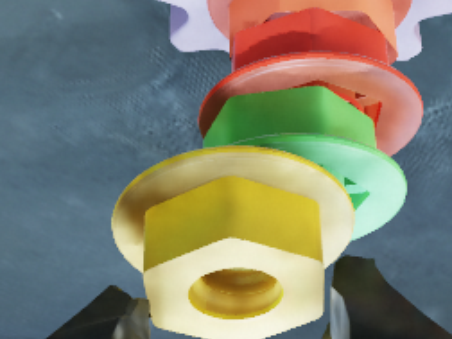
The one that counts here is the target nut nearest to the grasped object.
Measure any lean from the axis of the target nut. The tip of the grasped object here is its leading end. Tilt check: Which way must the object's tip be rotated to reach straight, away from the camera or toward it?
The tip must be rotated 9° toward the camera.

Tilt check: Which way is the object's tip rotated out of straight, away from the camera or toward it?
The tip is rotated 9° away from the camera.

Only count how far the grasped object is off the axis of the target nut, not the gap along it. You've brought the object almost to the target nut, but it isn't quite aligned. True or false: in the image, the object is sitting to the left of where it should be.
True

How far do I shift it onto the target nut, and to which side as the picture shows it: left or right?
8.4 mm to the right

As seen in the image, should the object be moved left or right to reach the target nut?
Right

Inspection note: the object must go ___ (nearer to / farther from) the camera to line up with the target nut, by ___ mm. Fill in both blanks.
Farther from, 3.8 mm

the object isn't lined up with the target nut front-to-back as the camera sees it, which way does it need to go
back, away from the camera

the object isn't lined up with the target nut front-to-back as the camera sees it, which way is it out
forward, toward the camera
